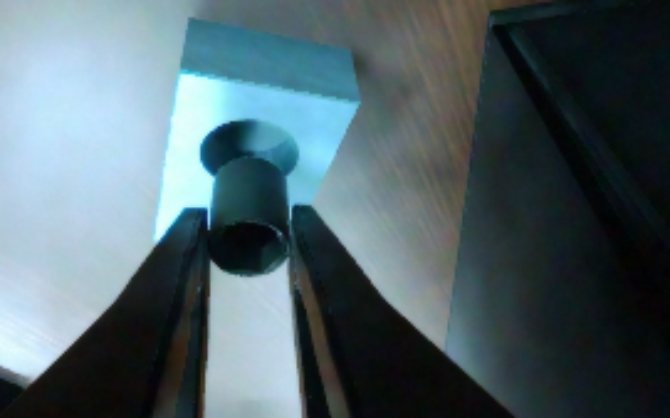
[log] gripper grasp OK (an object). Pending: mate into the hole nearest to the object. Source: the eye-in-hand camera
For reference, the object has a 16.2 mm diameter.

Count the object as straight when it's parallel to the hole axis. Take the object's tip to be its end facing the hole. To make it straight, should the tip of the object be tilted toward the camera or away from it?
The tip should be tilted 13° toward the camera.

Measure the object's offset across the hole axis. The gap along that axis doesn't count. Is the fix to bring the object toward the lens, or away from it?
Toward the lens, 5.0 mm.

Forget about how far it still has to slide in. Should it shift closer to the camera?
Yes

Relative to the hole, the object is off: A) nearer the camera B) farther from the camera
B
